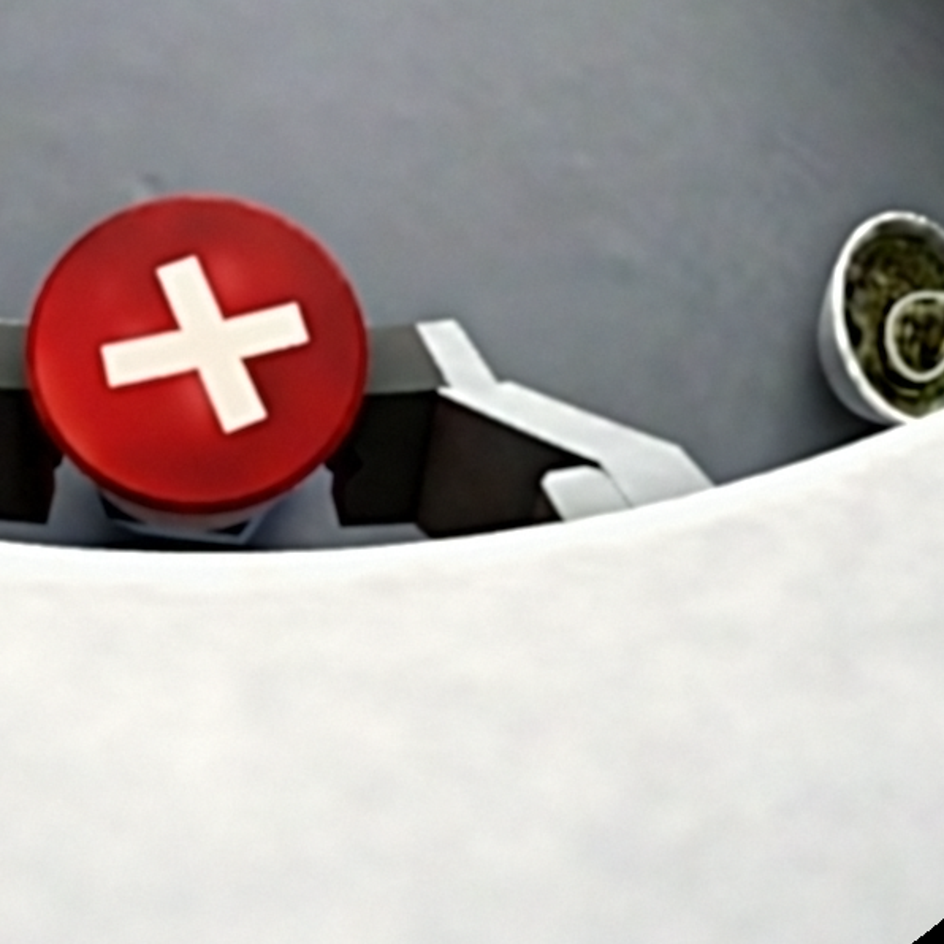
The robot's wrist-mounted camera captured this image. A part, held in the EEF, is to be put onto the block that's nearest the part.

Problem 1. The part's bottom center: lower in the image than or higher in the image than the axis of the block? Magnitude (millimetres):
Higher, 0.2 mm
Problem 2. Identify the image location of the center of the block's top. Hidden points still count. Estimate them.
(188, 421)
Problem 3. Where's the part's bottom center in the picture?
(193, 410)
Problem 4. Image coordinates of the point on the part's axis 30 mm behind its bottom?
(197, 345)
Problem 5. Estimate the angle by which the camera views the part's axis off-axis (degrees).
11°
